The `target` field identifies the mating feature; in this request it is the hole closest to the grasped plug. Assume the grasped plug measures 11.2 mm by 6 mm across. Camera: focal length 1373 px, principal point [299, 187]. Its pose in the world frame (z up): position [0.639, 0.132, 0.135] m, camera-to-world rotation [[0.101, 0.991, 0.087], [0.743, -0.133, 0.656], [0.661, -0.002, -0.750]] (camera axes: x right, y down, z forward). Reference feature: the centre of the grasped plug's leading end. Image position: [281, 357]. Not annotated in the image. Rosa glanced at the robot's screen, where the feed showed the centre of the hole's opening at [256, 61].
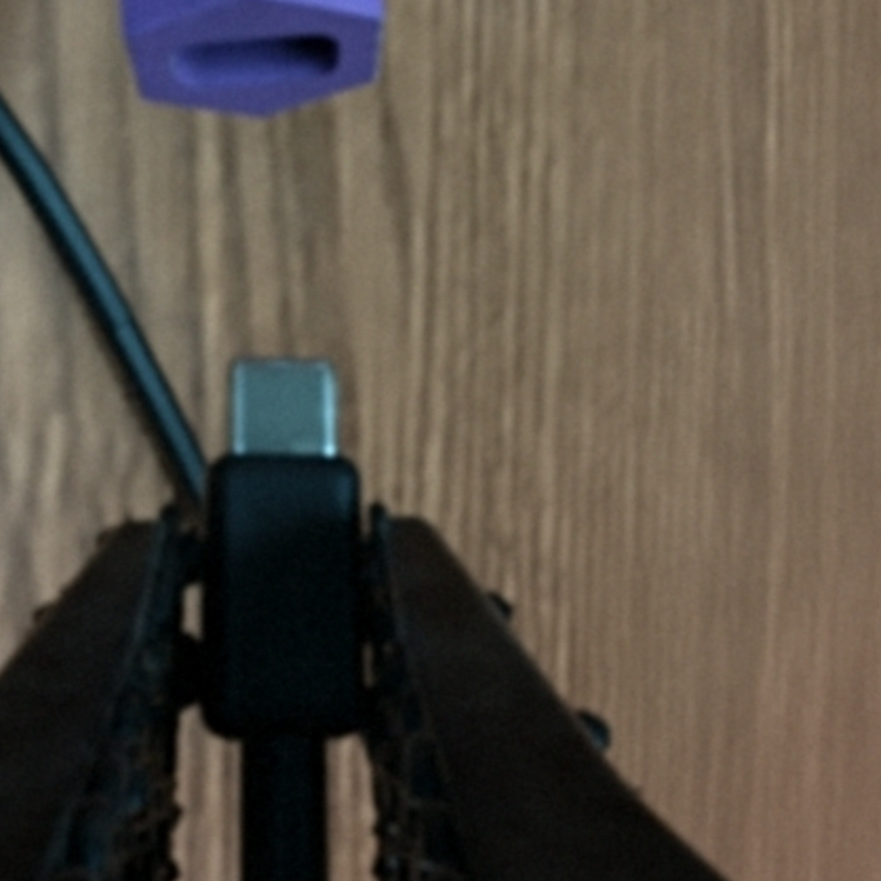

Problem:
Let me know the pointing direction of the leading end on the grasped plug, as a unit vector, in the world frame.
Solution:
[-0.91, 0.34, -0.26]
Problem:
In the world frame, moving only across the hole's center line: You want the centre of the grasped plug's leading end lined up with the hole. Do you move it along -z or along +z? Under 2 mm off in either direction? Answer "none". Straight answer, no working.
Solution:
none
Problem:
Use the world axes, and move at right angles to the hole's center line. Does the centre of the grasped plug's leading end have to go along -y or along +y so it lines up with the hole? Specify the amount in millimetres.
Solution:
-y, 0.3 mm
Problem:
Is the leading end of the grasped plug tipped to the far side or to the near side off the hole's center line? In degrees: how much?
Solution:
Near side, 1 degree
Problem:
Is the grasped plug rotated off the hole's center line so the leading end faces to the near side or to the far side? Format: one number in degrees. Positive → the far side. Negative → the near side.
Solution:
-1
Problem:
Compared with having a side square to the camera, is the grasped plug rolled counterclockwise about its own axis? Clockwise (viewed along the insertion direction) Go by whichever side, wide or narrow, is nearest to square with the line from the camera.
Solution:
No
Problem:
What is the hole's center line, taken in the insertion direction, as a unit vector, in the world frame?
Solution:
[-0.90, 0.29, -0.32]
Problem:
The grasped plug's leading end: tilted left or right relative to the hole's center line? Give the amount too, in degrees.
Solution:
Right, 4 degrees
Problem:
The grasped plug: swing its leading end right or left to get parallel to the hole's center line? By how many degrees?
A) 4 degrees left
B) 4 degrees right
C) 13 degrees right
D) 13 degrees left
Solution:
A
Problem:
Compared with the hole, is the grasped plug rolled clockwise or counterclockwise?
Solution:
Clockwise
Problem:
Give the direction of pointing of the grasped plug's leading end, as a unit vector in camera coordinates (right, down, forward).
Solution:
[-0.01, -0.94, 0.33]
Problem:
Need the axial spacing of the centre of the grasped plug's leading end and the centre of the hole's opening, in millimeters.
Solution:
23.8 mm
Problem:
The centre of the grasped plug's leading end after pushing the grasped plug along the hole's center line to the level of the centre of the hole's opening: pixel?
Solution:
[256, 64]
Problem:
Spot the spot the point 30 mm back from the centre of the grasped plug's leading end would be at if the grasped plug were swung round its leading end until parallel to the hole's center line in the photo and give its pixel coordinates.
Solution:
[318, 804]
